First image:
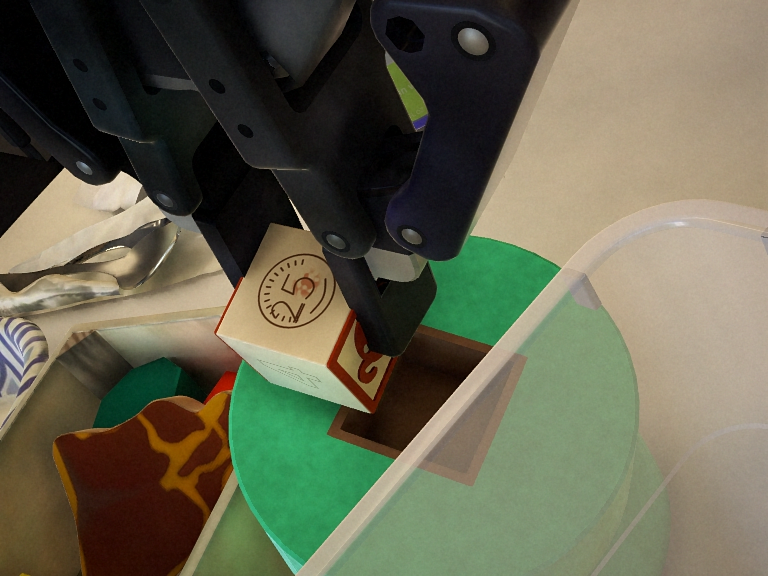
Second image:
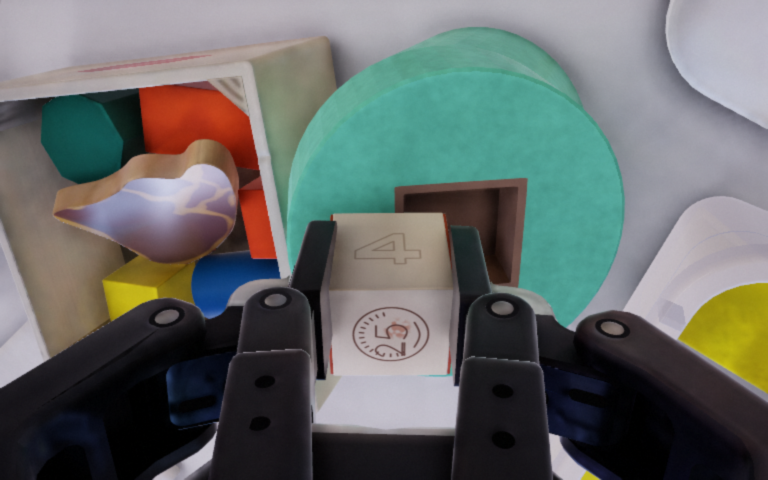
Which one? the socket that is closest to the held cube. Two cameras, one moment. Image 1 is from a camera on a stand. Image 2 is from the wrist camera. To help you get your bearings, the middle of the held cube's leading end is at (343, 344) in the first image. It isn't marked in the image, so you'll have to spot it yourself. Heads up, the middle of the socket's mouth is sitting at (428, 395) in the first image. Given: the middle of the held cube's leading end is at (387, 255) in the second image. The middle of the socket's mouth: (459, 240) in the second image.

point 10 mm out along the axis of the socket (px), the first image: (423, 374)
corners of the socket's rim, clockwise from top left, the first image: (393, 324), (515, 361), (467, 474), (339, 429)
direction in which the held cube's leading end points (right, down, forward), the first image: [0.32, 0.44, 0.84]
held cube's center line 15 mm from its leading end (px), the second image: (388, 293)
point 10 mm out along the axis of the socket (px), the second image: (467, 256)
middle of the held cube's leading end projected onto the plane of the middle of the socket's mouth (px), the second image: (384, 240)
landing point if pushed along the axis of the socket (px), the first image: (350, 363)
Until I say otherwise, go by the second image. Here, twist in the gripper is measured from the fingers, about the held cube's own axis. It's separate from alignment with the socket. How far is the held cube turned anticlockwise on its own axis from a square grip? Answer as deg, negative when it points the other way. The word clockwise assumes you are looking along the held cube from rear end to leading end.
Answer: 1
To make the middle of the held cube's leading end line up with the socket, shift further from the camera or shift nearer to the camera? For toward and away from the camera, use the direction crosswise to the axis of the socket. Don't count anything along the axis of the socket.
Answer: further
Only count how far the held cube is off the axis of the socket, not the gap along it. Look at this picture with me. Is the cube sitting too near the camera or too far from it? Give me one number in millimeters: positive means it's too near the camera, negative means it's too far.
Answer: +8.2 mm
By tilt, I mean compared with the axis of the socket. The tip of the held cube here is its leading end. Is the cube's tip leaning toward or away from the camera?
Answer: It's leaning toward the camera.
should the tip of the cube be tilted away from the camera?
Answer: yes
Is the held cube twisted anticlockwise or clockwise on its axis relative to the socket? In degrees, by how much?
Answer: 0 degrees
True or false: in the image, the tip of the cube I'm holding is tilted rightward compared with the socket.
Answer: True
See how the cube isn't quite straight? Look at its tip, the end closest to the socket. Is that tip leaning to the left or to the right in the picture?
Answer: Right
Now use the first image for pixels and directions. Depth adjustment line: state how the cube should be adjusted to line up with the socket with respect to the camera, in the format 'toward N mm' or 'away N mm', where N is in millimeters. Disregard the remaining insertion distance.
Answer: toward 14.7 mm
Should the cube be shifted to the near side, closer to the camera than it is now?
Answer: Yes
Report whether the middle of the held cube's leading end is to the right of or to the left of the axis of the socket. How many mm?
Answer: 15.9 mm left
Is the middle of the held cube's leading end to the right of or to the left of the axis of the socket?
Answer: left
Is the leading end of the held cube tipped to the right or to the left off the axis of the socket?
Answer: right
